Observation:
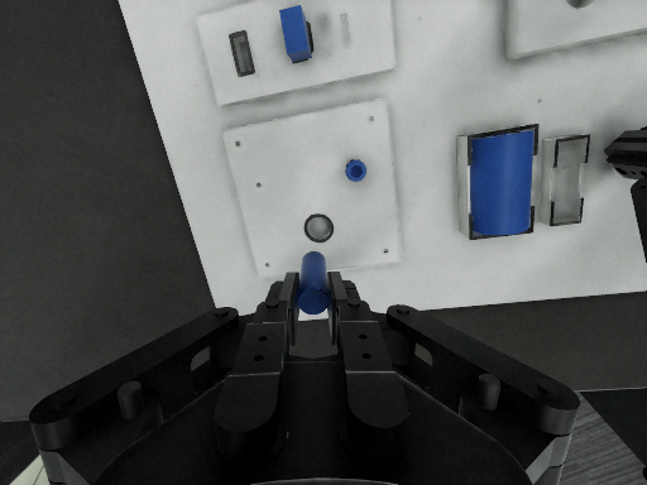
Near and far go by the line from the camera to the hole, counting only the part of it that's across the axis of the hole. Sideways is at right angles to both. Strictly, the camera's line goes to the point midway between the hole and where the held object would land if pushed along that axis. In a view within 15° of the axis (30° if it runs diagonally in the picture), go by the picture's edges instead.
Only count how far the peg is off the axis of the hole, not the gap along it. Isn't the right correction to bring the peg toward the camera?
Yes

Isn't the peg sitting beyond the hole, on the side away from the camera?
Yes

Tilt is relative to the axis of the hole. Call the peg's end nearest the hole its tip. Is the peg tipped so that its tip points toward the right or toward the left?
Its tip points toward the left.

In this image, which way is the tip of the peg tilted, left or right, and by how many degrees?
Left, 7 degrees
